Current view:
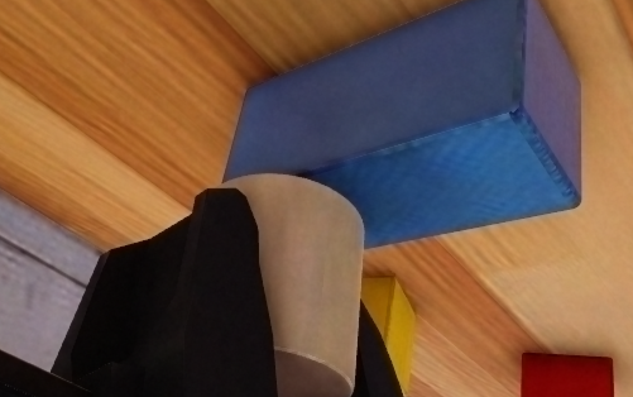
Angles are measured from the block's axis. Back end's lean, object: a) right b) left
a

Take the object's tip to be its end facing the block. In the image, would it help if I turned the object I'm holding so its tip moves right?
Yes

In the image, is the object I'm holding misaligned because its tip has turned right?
No

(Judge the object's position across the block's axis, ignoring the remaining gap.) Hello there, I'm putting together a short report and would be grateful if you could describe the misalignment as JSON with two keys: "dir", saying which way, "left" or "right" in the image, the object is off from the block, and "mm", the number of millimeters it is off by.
{"dir": "left", "mm": 17.8}

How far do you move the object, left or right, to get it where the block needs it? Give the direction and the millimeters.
17.8 mm right

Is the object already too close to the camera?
Yes

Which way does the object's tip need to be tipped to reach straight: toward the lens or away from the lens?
Toward the lens, by 5°.

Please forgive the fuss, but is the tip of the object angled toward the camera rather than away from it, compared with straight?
No
